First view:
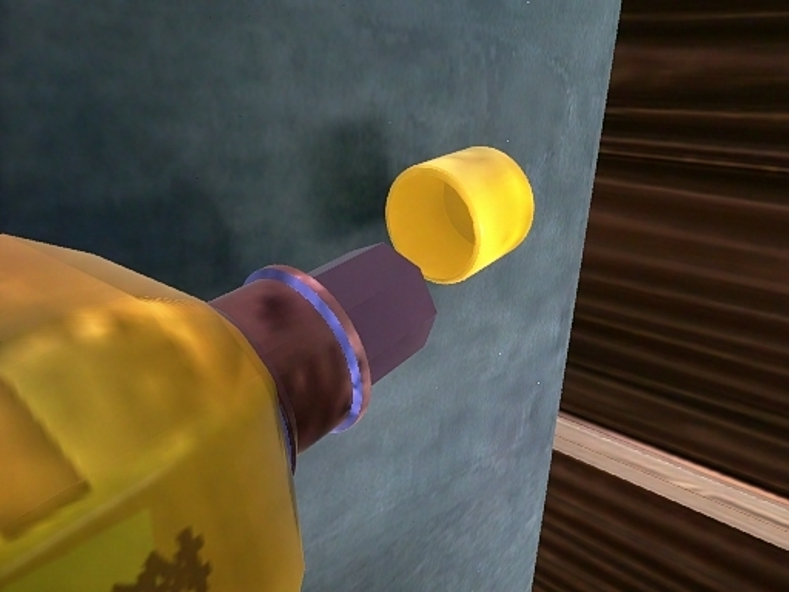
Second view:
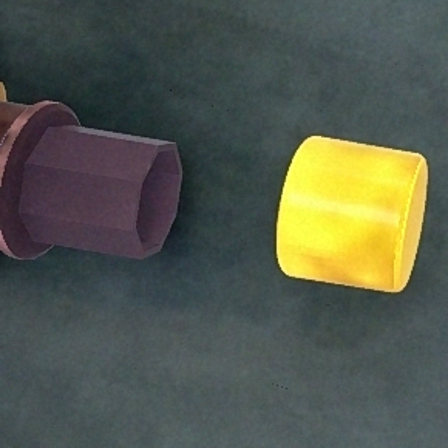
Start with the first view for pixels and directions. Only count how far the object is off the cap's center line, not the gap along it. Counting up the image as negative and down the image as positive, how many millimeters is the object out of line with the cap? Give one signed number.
+9.6 mm
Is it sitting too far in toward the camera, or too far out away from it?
Too far in toward the camera
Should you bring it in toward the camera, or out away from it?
Out away from it
